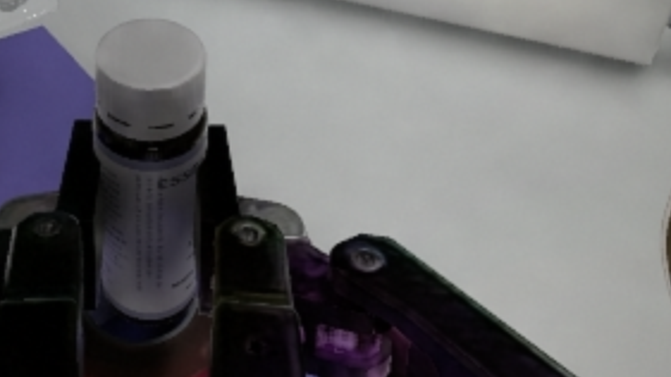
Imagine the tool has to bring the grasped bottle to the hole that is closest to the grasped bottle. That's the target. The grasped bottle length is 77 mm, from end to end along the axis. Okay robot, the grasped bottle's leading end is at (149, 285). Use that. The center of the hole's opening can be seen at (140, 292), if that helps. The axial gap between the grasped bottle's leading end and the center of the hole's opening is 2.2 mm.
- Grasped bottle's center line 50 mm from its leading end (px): (150, 147)
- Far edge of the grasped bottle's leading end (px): (149, 245)
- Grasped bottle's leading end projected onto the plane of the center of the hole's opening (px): (149, 290)
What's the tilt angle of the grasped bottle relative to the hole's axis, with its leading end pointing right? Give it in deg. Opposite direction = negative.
0
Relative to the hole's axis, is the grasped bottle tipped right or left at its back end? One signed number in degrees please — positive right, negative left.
0
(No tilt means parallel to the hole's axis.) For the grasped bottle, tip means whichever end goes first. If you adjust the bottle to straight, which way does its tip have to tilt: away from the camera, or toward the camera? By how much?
Toward the camera, 7 degrees
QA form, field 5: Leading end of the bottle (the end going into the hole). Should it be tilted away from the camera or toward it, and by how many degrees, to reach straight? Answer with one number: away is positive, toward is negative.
-7°
